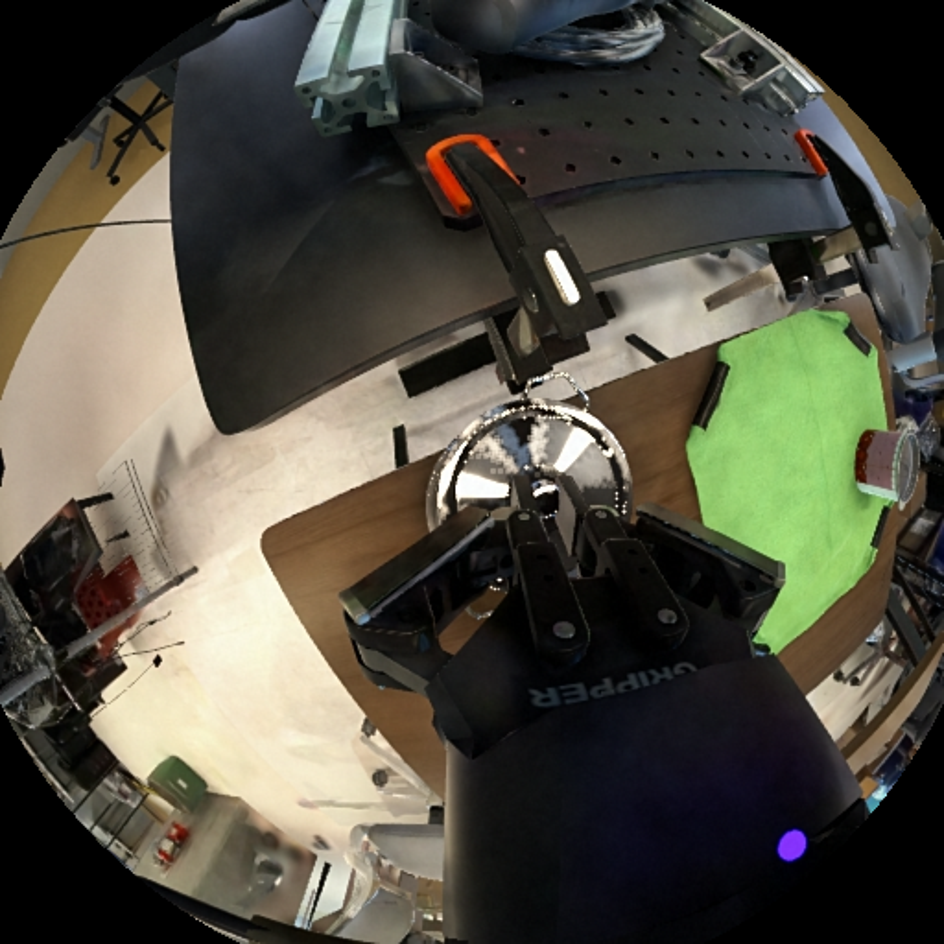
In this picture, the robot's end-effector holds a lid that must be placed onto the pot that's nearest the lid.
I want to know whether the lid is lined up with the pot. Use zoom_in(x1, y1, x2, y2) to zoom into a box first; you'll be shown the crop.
zoom_in(320, 290, 730, 700)
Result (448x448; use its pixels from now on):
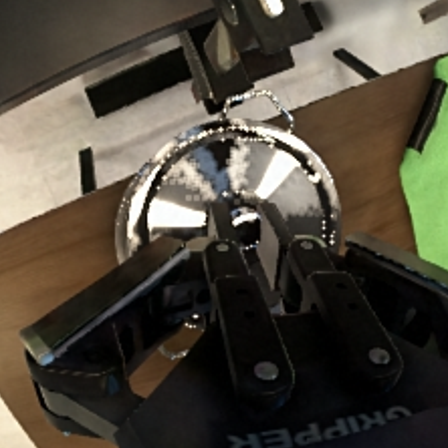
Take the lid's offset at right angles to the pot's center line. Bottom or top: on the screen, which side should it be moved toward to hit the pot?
bottom
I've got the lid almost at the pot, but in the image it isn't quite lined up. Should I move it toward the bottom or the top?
bottom
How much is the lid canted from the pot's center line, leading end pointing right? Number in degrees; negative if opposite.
0
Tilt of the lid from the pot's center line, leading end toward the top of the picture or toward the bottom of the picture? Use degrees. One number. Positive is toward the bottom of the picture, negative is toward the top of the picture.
11
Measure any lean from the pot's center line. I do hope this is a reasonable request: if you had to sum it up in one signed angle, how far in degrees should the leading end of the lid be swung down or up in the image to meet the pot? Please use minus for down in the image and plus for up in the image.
+11°
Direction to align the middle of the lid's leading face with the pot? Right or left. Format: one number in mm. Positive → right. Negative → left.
-7.5
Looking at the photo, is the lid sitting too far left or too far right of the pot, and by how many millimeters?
Too far right, 7.5 mm
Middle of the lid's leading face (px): (239, 227)
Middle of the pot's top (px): (219, 238)
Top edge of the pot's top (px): (221, 132)
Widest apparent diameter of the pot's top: 204 px
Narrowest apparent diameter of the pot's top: 195 px
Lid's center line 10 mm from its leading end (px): (243, 228)
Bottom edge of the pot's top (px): (215, 331)
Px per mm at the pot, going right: 2.1
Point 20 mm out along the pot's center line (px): (225, 249)
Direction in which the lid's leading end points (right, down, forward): [0.01, 0.03, 1.00]
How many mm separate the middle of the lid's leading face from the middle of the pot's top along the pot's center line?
Unclear from this far: roughly 0 to 17 mm. A closer look would settle it.
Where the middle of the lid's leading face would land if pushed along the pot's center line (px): (235, 222)
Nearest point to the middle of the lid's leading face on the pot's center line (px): (222, 244)
